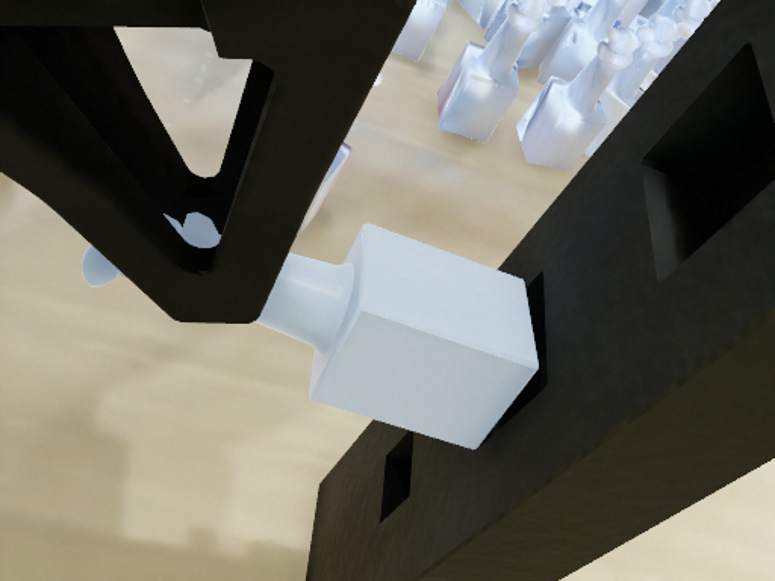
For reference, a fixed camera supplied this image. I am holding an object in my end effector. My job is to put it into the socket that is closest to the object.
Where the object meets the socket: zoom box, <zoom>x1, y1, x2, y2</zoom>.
<zoom>200, 120, 650, 570</zoom>
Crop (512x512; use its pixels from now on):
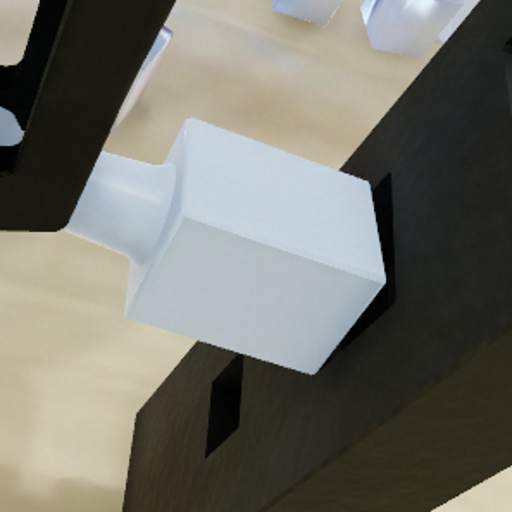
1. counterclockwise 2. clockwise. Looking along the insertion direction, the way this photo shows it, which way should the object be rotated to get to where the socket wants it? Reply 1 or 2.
2
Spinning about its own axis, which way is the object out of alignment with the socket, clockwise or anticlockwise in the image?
It's out anticlockwise.
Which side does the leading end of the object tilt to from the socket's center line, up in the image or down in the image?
Down
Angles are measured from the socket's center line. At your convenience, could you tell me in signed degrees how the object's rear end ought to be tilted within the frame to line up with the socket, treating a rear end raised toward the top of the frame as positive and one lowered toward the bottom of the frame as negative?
-2°
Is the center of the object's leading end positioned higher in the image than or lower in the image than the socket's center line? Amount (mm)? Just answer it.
1 mm lower
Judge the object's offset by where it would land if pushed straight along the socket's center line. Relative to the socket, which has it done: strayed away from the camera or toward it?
away
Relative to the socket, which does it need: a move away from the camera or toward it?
toward
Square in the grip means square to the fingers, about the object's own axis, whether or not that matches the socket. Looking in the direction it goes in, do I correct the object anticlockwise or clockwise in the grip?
clockwise
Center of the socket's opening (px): (354, 272)
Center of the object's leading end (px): (343, 278)
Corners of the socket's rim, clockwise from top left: (391, 169), (396, 301), (317, 372), (320, 248)
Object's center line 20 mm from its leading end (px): (231, 240)
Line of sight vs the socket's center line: 67°
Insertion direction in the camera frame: [0.92, 0.29, 0.25]
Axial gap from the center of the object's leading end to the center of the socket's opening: 1 mm
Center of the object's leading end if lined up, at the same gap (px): (349, 270)
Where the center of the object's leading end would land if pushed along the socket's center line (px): (348, 279)
